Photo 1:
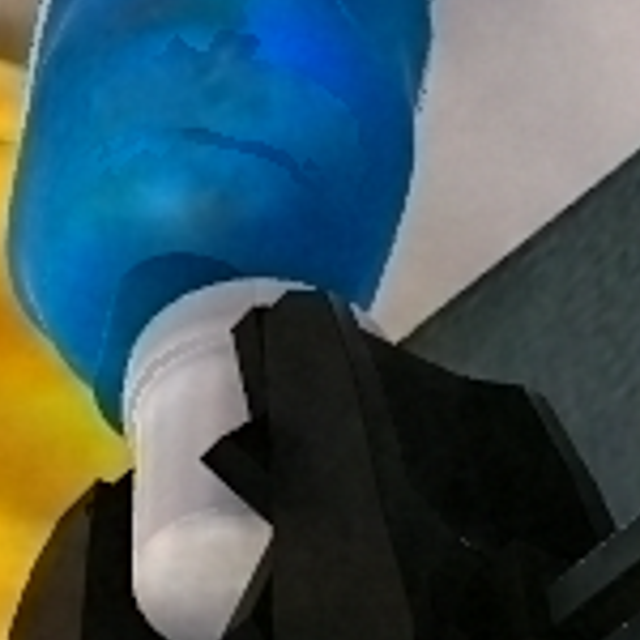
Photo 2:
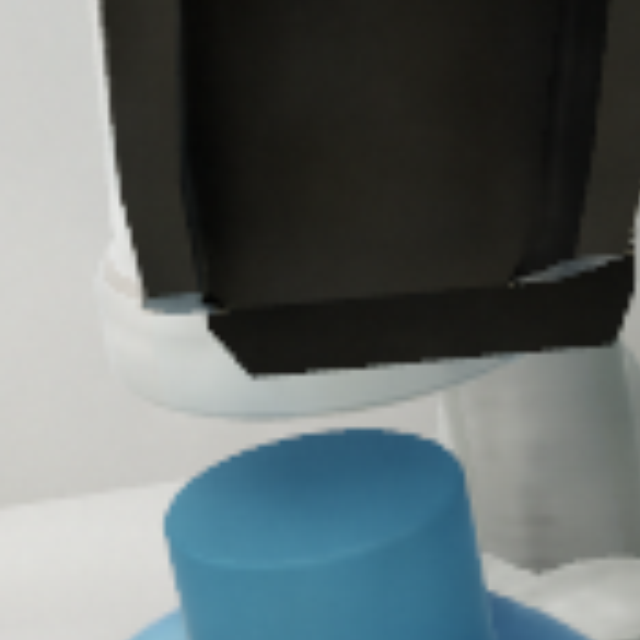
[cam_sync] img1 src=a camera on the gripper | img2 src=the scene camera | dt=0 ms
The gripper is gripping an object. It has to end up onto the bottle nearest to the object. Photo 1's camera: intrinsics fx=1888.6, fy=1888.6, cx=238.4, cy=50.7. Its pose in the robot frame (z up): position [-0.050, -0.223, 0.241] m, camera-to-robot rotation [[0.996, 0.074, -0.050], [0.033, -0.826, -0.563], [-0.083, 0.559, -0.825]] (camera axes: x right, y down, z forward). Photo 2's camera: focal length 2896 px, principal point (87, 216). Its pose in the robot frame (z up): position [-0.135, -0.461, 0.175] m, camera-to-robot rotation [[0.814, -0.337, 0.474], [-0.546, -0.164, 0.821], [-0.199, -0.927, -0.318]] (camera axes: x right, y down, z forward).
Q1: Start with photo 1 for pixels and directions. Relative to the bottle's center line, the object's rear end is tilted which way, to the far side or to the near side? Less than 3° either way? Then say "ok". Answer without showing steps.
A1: ok

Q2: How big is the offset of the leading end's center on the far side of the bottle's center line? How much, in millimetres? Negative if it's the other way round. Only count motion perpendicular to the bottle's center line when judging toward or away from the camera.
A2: -8

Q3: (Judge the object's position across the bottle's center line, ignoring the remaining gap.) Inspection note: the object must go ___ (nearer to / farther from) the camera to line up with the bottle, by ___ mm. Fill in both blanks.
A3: Farther from, 8 mm

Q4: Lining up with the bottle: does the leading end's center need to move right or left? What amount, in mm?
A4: left, 8 mm

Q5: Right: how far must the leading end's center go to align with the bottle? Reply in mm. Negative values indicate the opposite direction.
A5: -8

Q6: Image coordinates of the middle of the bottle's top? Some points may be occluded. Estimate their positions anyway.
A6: (174, 400)

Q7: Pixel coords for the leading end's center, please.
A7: (266, 381)

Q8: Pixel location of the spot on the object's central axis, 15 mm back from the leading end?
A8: (256, 508)

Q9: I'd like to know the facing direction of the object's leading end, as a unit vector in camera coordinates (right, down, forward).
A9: [0.07, -0.55, 0.83]

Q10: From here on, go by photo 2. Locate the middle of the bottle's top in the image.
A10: (310, 489)

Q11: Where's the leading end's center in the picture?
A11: (341, 329)

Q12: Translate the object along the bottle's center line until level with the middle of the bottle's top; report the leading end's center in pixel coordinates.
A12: (354, 395)

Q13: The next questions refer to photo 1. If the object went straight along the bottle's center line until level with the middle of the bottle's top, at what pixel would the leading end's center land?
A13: (269, 351)
